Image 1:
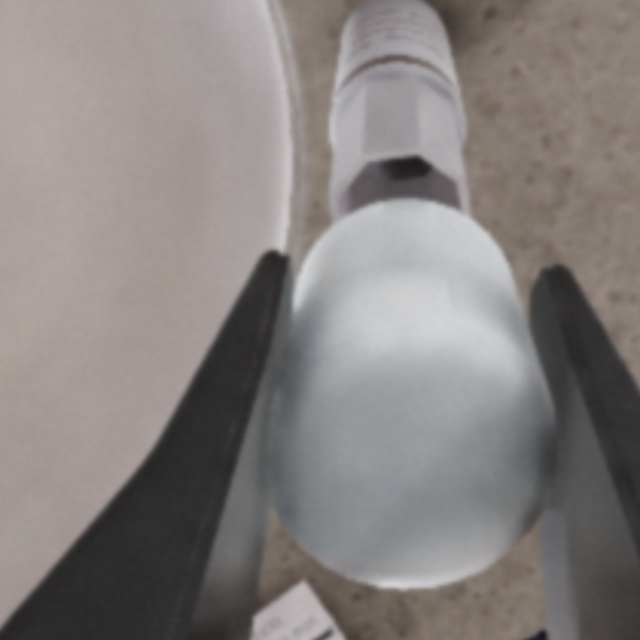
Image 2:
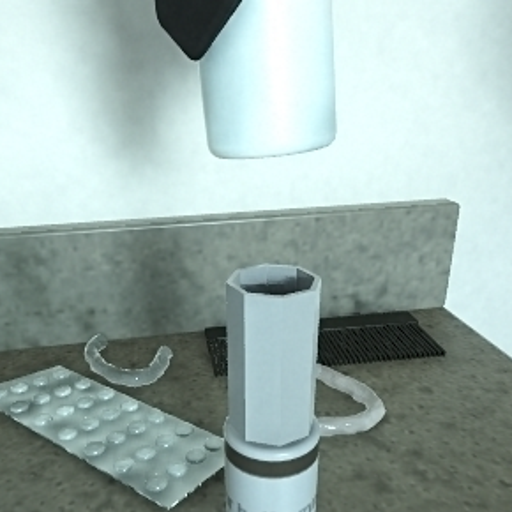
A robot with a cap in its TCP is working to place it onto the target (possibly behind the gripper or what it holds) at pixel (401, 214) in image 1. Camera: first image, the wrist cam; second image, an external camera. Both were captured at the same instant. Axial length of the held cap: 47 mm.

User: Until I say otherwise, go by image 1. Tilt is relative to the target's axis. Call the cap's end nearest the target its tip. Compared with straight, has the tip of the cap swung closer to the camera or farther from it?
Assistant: farther
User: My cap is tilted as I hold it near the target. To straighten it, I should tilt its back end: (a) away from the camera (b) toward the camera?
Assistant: a
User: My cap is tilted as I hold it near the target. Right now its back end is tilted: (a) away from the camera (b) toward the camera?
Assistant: b
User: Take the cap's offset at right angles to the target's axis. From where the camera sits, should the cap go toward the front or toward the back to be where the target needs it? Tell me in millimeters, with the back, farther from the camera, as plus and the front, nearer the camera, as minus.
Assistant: +0.9 mm
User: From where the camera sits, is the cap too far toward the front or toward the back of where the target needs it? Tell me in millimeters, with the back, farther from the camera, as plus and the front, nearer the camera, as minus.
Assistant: -0.9 mm
